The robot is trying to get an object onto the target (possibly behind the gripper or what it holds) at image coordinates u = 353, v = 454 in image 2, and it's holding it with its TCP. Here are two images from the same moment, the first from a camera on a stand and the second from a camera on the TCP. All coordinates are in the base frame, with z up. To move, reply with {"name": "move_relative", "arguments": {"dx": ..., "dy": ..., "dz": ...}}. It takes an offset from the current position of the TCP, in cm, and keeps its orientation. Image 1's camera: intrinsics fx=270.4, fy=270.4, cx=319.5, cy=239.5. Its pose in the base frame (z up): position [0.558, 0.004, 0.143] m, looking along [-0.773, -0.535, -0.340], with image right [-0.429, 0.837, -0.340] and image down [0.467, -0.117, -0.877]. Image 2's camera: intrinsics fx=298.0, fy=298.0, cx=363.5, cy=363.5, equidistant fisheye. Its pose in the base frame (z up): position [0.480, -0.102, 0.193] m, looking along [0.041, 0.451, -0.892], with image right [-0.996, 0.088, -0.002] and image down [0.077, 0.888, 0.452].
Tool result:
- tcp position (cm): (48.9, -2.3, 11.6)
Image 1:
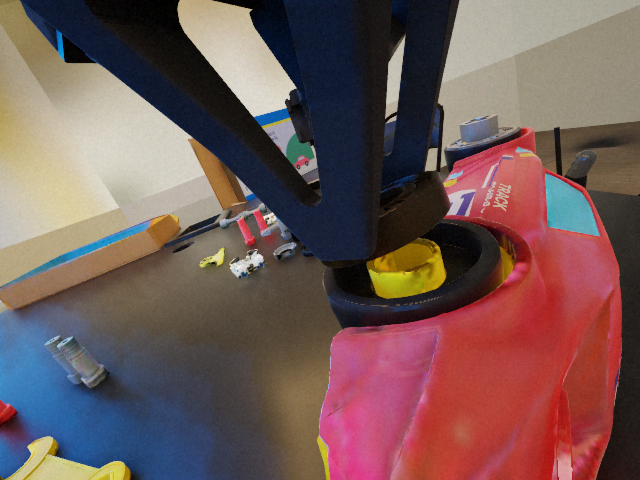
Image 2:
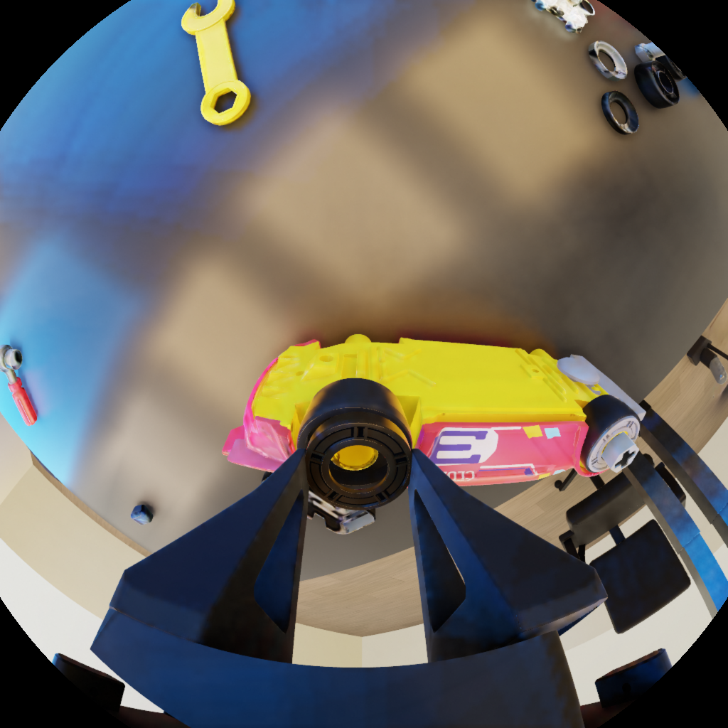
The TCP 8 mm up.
{"name": "move_relative", "arguments": {"dx": 0.0, "dy": 0.0, "dz": 0.8}}
